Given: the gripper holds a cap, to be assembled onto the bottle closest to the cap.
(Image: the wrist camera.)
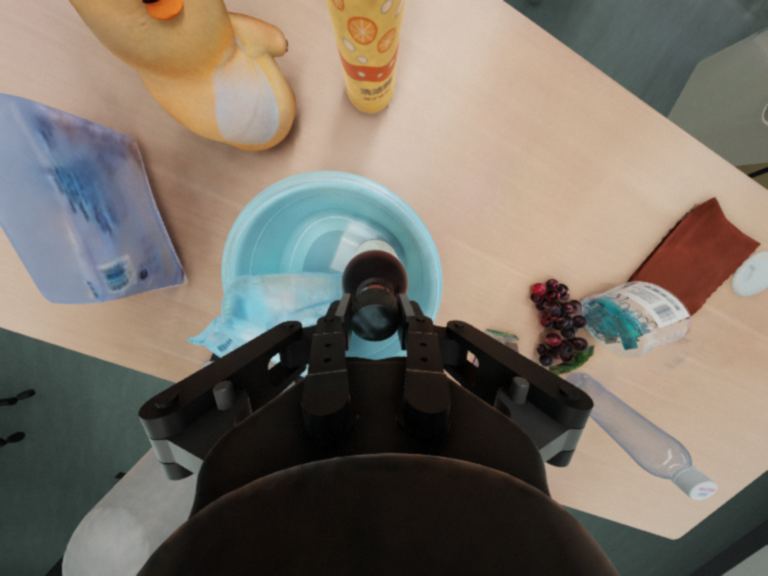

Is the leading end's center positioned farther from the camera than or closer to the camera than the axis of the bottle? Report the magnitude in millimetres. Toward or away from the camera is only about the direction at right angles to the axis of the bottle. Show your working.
Leading end at x=375, y=307, bottle at x=375, y=296
Gap along the axis ≈ 36.1 mm
Pushed straight on, it lands at x=375, y=290
Its miss has a component of 6.0 px closer to the camera
Scale that way ≈ 1.15 px/mm
Offset = 6.0 / 1.15 = 5.2 mm
So: 5.2 mm closer
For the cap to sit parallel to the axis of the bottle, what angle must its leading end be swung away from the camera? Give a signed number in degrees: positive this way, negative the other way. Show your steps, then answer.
If it were straight, the cap would be seen about 22° from end-on
It's seen about 36° from end-on
Its back end leans 36 - 22 = 14° farther from the camera, so its leading end points closer to the camera
So: +14
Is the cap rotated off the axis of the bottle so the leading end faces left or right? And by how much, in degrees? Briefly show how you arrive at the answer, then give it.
Leading end at x=375, y=307
10 mm back along its center line: x=375, y=316
If it were straight, that would be at x=374, y=313
The difference has a component of 0.2 px right
At about 1.59 px/mm, that's 0.2 / 1.59 = 0.1 mm
Its back end leans asin(0.1 / 10) = 1° that way, so its leading end points left
So: 1° left
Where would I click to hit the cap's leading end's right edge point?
x=397, y=307
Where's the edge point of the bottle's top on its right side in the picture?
x=394, y=296
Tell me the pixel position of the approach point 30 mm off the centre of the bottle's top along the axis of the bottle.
x=374, y=311
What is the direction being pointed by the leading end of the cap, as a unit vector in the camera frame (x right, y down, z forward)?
[-0.03, -0.52, 0.85]
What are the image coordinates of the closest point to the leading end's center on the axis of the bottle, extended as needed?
x=374, y=314
